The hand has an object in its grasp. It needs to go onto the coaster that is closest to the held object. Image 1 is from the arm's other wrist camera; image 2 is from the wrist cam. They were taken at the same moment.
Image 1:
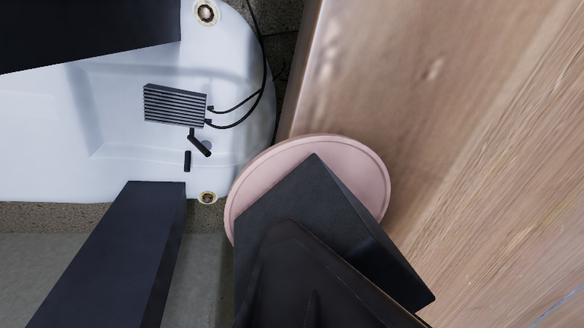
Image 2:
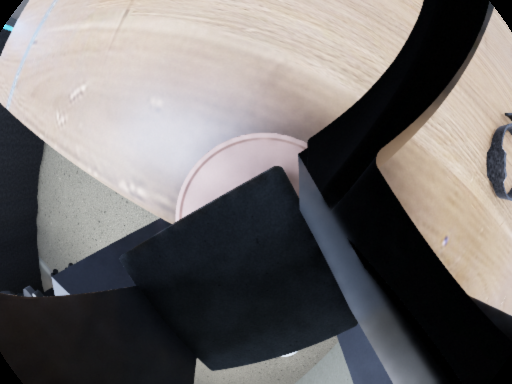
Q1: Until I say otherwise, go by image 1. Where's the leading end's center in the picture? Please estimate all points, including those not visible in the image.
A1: [305, 214]
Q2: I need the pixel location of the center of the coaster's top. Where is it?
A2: [311, 213]
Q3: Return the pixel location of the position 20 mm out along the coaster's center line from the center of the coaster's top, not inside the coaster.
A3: [323, 241]
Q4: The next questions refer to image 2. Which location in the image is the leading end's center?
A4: [252, 239]
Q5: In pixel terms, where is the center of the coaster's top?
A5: [263, 228]
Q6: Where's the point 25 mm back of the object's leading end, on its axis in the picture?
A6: [246, 261]
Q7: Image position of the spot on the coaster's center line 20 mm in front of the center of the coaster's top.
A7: [262, 242]
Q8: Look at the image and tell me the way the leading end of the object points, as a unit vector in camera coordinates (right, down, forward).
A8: [0.07, -0.12, 0.99]
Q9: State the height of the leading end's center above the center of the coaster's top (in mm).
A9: 4.6
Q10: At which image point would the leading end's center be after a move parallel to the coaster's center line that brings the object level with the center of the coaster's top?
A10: [253, 236]
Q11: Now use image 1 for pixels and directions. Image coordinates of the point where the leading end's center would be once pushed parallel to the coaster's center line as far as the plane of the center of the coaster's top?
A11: [303, 208]
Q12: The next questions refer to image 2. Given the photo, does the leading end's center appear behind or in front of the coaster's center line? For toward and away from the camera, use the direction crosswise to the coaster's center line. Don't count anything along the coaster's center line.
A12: behind
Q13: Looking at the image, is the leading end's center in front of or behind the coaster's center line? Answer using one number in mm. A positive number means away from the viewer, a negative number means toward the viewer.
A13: 4.7
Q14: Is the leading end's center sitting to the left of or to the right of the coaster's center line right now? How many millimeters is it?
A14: 4.5 mm left
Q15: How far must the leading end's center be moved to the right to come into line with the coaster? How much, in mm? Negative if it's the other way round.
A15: 4.5
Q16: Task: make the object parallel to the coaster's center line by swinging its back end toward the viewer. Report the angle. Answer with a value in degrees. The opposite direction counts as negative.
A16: 0
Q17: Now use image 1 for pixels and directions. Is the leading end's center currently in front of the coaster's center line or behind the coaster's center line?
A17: in front
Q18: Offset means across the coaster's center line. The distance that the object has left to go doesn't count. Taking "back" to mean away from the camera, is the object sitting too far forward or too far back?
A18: too far forward
